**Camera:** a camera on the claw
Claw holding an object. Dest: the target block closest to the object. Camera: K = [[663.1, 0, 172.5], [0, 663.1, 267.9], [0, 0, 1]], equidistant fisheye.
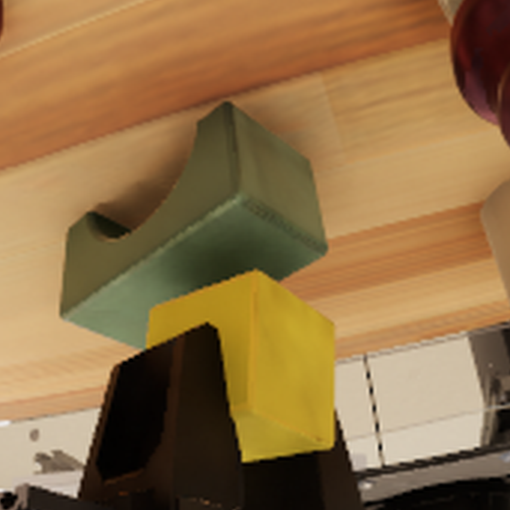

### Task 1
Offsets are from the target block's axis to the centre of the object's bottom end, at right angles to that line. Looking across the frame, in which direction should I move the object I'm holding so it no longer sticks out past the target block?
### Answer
To the left.
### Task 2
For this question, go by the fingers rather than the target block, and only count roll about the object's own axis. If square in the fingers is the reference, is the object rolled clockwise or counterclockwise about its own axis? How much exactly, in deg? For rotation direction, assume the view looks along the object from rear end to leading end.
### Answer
clockwise, 2 deg
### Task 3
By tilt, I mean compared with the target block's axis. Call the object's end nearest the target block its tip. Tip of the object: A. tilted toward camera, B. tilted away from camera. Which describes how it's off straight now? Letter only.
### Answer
A
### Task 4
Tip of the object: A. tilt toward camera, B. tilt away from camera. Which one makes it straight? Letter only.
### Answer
B
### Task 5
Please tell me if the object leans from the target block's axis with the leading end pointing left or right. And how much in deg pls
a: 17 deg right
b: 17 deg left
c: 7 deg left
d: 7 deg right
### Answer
d
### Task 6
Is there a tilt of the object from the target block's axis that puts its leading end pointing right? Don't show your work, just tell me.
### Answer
yes
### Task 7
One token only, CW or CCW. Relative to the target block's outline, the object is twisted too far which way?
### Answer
CW
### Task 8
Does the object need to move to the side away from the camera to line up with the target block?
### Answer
Yes
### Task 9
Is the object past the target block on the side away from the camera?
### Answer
No
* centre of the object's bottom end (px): (244, 313)
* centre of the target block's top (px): (185, 290)
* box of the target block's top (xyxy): [56, 195, 332, 356]
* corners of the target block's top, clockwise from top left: (56, 320), (237, 195), (332, 255), (148, 356)
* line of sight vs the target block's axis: 57 deg
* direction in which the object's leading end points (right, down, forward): [0.09, -0.86, 0.50]
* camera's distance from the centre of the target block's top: 15.1 cm
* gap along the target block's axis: 8.8 mm
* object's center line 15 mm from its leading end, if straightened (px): (249, 376)
